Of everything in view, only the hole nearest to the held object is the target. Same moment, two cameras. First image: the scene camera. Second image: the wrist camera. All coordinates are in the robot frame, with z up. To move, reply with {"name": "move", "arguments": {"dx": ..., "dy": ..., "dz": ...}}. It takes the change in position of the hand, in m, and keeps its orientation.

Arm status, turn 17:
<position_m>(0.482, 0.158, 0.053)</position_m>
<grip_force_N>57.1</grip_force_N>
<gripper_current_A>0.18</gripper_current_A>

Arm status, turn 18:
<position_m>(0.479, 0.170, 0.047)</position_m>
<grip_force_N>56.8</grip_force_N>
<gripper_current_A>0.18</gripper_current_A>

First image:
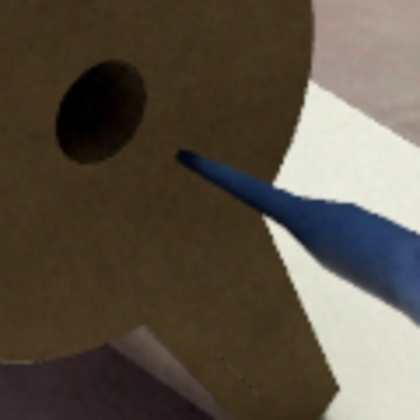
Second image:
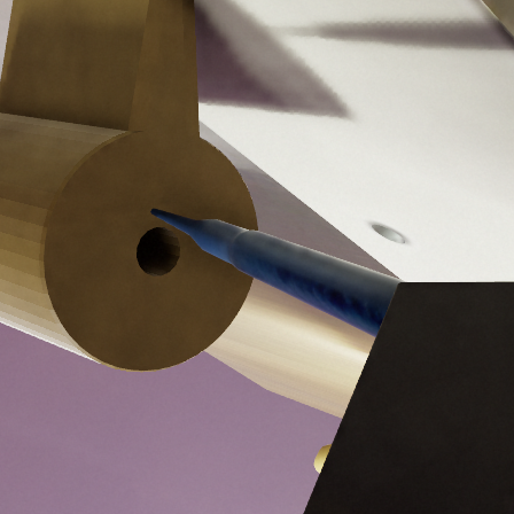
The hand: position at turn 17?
(0.482, 0.158, 0.053)

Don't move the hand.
{"name": "move", "arguments": {"dx": 0.000, "dy": 0.000, "dz": 0.000}}
